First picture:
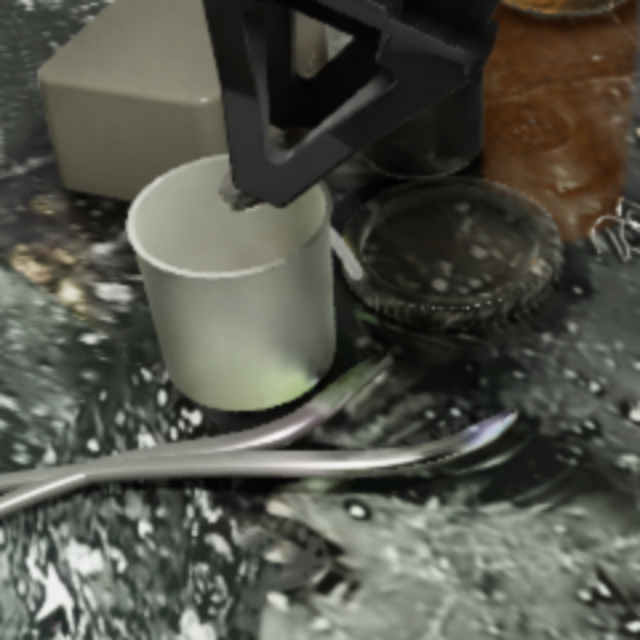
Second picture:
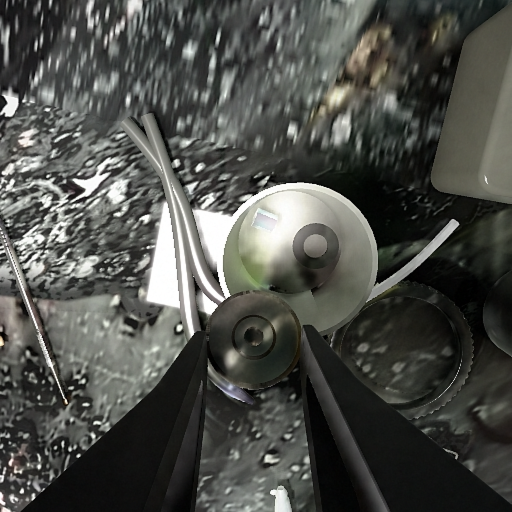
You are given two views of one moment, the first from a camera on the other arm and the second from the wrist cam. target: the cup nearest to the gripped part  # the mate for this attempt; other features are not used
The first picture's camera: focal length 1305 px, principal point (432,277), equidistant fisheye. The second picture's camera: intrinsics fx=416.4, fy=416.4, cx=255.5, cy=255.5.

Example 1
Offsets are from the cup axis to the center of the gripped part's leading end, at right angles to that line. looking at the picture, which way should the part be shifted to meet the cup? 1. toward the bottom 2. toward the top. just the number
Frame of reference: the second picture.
2
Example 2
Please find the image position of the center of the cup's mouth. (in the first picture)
(229,211)
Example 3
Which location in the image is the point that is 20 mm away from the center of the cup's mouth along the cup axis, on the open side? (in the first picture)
(221,154)
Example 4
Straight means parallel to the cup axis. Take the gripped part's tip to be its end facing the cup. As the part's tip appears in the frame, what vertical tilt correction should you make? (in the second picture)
Tip tilted up
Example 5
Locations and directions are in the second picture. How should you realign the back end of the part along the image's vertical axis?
Tilt it down
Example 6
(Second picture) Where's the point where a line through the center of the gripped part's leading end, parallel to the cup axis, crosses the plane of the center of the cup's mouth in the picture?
(255,315)
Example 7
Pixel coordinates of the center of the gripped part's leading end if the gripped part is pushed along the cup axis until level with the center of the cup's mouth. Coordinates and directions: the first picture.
(283,250)
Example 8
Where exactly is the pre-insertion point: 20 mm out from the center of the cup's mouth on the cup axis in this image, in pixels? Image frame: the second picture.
(301,275)
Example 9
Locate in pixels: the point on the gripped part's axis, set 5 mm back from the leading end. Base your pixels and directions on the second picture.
(253,337)
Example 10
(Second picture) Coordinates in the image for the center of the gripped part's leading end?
(253,339)
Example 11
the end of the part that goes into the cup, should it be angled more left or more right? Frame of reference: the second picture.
right
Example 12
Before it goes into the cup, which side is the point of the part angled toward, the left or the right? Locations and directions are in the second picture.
It's angled toward the left.
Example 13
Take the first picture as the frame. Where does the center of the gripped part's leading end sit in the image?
(275,176)
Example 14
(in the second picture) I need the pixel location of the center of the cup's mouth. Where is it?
(297,264)
